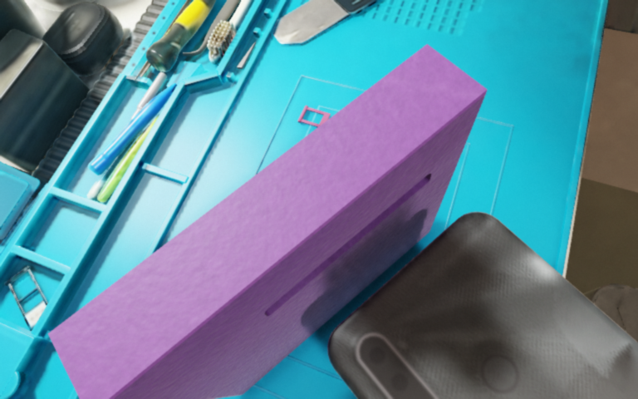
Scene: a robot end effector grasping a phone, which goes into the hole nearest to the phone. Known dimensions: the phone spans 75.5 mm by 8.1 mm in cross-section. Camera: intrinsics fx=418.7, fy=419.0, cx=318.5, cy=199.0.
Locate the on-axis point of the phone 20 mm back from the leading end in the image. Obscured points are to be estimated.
(442, 316)
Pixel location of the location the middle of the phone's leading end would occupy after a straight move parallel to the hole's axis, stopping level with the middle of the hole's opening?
(365, 235)
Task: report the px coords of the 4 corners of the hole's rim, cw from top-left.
(262, 313), (432, 170), (429, 181), (268, 316)
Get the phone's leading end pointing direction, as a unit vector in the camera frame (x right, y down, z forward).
[-0.63, -0.68, 0.37]
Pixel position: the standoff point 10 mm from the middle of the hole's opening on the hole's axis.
(371, 263)
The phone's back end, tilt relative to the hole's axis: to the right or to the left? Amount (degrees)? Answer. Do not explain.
Right, 0.4°
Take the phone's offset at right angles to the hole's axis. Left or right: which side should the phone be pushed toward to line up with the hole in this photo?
left
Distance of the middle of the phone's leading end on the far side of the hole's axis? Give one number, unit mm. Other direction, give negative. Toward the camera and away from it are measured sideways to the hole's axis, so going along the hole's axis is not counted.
6.0
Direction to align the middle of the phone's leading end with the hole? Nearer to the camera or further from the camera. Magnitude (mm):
Nearer, 6.0 mm
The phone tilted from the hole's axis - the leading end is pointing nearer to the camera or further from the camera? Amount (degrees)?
Further, 0.2°
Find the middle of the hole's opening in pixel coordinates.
(351, 242)
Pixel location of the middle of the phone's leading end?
(399, 271)
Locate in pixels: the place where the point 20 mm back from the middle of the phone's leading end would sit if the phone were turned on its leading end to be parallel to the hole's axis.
(441, 316)
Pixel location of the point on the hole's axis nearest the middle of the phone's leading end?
(386, 280)
